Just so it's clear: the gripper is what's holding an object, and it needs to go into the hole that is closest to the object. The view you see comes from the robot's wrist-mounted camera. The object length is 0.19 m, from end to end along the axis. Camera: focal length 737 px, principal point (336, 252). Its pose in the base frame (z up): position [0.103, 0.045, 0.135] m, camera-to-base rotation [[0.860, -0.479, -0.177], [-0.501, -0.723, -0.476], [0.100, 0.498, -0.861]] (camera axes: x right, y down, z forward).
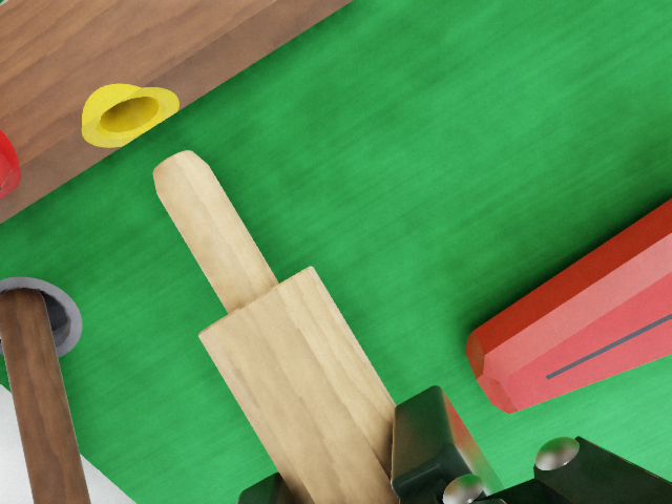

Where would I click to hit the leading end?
(171, 161)

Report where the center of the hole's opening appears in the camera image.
(131, 118)

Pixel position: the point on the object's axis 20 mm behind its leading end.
(246, 286)

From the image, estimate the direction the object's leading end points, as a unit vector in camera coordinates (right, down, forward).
[-0.51, -0.86, 0.01]

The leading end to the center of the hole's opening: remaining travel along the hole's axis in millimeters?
8.6 mm

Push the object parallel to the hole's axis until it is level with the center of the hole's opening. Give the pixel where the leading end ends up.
(148, 109)

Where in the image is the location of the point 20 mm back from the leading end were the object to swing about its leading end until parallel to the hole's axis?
(230, 290)

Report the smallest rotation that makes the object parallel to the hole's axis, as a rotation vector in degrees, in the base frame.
[-14, -1, -1]

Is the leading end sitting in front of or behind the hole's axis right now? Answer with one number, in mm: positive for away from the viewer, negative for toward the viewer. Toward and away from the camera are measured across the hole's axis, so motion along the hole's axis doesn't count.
-0.5

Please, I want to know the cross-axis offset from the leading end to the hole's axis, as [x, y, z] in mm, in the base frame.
[-2.6, 0.3, 0.3]

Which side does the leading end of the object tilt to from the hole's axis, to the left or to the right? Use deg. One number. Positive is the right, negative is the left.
-6.5

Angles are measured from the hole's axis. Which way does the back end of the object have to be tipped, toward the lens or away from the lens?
Toward the lens
